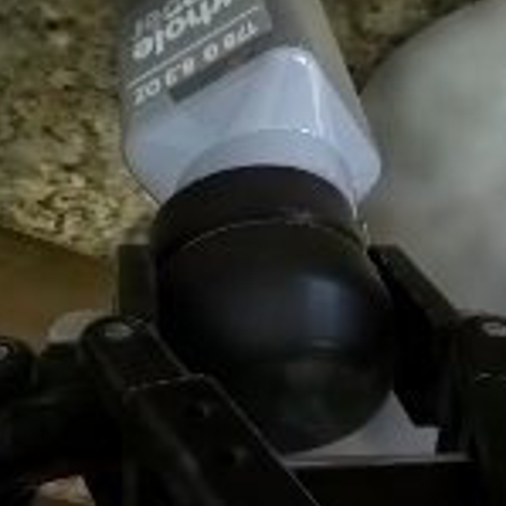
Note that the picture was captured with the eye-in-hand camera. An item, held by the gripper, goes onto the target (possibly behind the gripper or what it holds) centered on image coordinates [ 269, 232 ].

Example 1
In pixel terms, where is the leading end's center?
[250, 237]

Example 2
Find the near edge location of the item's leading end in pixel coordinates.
[234, 165]

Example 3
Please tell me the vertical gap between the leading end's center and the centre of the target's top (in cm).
0.36 cm

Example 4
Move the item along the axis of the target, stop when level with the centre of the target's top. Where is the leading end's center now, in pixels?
[248, 225]

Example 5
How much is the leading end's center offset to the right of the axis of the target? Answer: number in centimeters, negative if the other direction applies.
-0.45

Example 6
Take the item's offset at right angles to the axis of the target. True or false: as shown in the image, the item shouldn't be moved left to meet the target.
True

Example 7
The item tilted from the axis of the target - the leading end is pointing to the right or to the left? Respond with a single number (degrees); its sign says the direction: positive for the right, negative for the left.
+2
